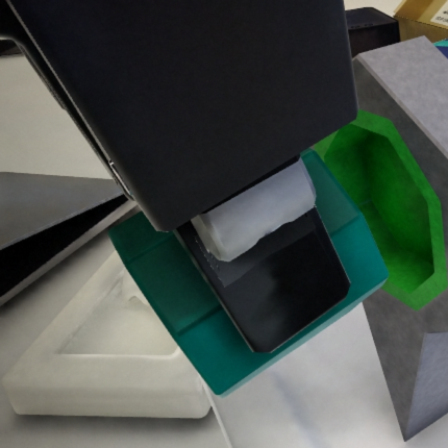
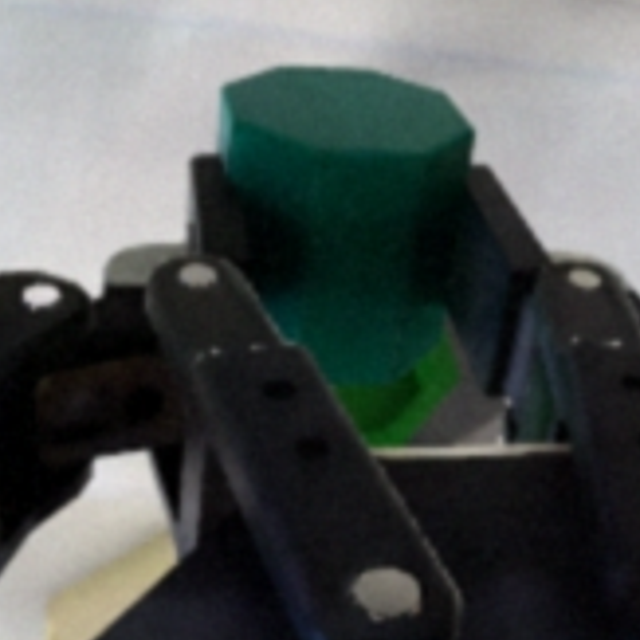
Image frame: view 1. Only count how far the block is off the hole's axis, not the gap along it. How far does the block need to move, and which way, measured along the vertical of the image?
3.5 mm toward the bottom

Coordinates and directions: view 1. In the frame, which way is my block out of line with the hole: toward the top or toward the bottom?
top

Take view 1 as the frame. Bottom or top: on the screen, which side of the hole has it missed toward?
top

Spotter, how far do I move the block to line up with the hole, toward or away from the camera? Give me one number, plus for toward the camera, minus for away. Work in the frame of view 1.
-3.6 mm

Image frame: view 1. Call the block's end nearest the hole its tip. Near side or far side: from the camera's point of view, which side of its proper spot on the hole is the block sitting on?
Near side

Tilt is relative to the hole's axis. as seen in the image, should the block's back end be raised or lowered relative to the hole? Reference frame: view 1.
it should be raised.

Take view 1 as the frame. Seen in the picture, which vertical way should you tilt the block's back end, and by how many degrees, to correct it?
Up, 10°

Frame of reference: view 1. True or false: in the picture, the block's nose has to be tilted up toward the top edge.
False

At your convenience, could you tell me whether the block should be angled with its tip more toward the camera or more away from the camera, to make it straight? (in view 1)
Away
